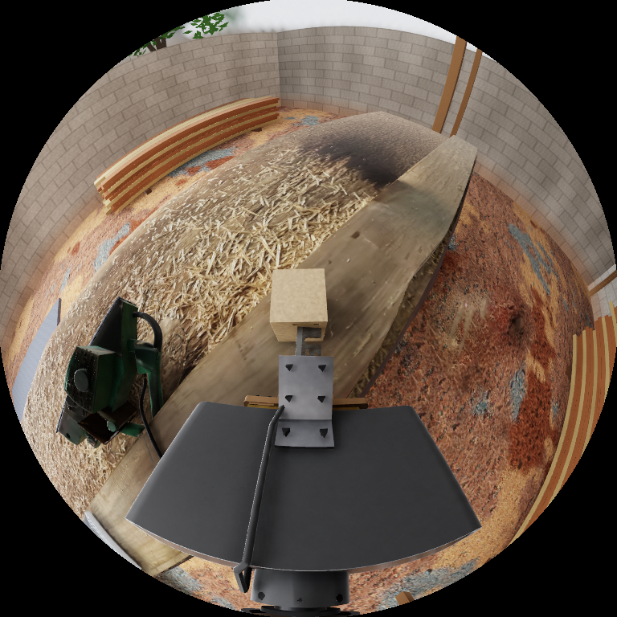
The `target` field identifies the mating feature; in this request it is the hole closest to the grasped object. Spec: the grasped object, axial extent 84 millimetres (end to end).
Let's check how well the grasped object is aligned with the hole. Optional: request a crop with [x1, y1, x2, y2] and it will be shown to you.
[260, 300, 360, 400]
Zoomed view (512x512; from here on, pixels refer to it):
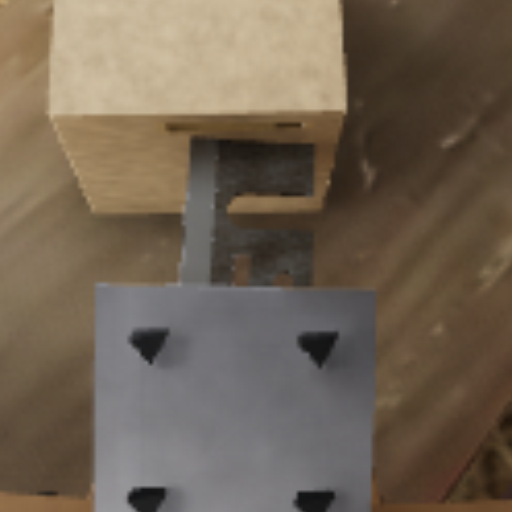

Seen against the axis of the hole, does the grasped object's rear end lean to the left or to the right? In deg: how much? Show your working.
Leading end at (252, 141)
20 mm back along its center line: (248, 238)
If it were straight, that would be at (255, 239)
The difference has a component of 7.2 px to the left
At about 5.27 px/mm, that's 7.2 / 5.27 = 1.4 mm
Its rear end leans asin(1.4 / 20) = 4° that way, so its leading end points to the right
Answer: 4° left
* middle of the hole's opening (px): (234, 127)
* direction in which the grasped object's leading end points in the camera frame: [0.05, -0.89, 0.46]
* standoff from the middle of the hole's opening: 2.4 mm
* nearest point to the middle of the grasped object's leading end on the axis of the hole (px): (235, 138)
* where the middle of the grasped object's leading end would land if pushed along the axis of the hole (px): (252, 130)
